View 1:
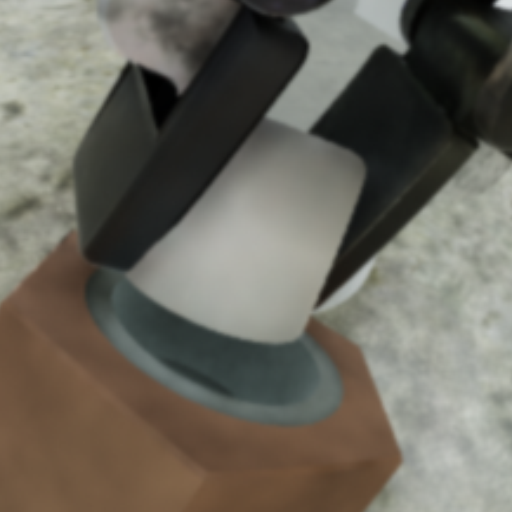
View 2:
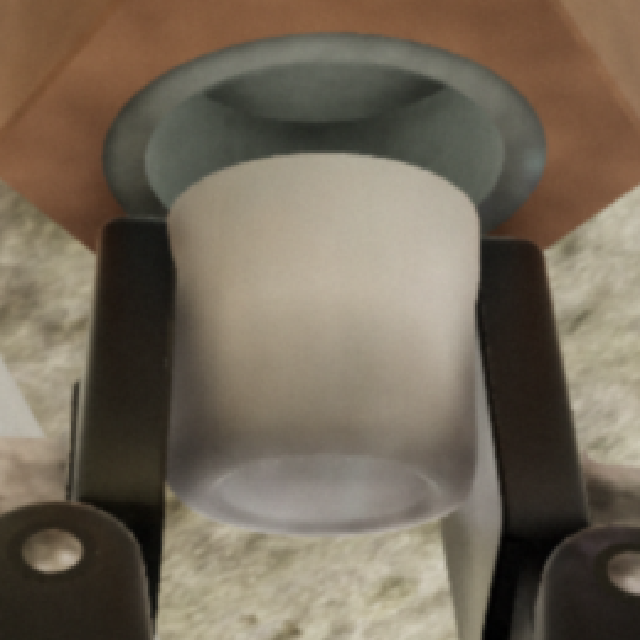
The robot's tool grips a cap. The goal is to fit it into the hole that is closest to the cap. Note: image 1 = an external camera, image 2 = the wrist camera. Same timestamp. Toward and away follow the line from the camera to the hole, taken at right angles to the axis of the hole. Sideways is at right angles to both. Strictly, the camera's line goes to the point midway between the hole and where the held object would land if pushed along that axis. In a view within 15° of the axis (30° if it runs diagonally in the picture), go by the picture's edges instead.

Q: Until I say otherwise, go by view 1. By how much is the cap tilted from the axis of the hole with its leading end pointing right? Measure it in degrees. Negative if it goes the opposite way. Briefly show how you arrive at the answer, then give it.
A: Leading end at (212, 294)
20 mm back along its center line: (267, 154)
If it were straight, that would be at (273, 158)
The difference has a component of 6.8 px left
At about 7.75 px/mm, that's 6.8 / 7.75 = 0.9 mm
Its rear end leans asin(0.9 / 20) = 3° that way, so its leading end points right
Answer: 3
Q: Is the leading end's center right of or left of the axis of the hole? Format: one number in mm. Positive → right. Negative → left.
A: -3.1
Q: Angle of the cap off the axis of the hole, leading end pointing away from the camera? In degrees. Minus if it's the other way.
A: -4
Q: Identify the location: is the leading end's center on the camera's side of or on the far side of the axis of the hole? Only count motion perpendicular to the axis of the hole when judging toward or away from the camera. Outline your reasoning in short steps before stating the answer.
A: View 1: leading end at (212, 294), hole at (219, 332)
View 2: leading end at (322, 225), hole at (324, 166)
Let g be the gap along the axis, d the offset away from view 1's camera, and s the offset to the right in view 1
s ≈ -3.1 mm
In view 1 it looks 4.1 mm out along the axis: 0.91 g + 0.4 d + 0.01 s = 4.1
In view 2 it looks -0.3 mm across the axis (right is positive): -0.67 d - 0.74 s = -0.3
Solving: g = 2.8 mm, d = 3.9 mm
Answer: far side
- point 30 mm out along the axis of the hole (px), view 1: (318, 115)
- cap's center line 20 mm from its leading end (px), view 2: (323, 447)
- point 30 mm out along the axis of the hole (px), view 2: (332, 499)
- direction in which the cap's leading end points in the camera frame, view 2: [0.00, -0.91, 0.41]
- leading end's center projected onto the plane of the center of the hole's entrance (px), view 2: (321, 197)
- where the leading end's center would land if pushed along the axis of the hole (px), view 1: (203, 311)
